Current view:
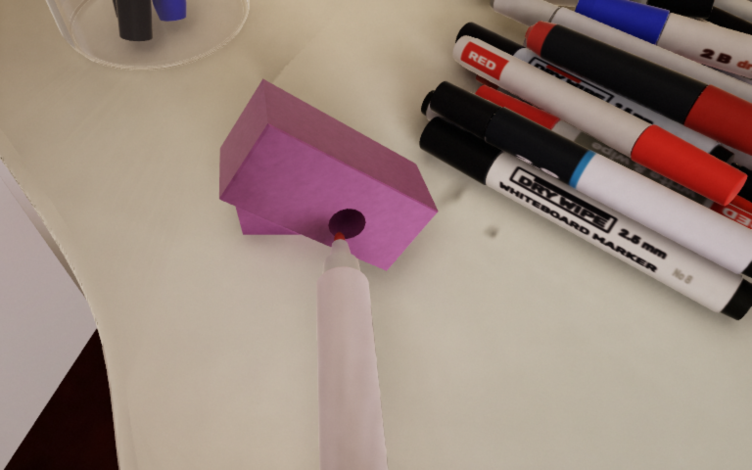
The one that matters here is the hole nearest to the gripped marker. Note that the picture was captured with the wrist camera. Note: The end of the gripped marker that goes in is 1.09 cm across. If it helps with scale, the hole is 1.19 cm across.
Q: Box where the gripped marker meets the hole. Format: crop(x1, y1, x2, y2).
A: crop(280, 160, 440, 320)
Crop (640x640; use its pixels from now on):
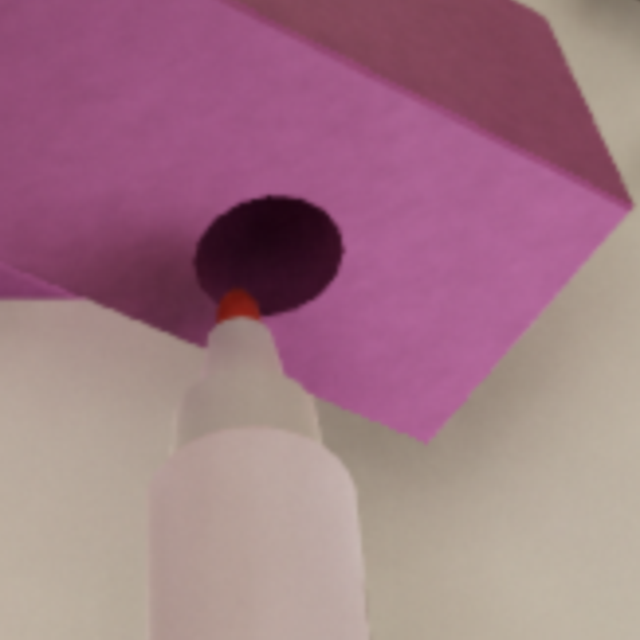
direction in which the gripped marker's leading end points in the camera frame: [-0.09, -0.64, 0.76]
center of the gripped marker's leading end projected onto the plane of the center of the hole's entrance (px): x=230, y=264
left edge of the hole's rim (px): x=194, y=275
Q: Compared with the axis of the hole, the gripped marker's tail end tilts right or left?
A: left
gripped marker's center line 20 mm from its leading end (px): x=247, y=468
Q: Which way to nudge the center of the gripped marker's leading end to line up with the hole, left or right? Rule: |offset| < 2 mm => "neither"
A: right
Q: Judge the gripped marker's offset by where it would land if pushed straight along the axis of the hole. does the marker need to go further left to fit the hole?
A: no
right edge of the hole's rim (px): x=343, y=238
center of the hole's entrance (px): x=269, y=257
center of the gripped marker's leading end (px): x=236, y=292
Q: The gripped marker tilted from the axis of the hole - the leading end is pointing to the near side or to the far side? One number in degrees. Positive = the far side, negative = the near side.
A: -1
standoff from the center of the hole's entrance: 3.6 mm
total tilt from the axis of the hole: 6°
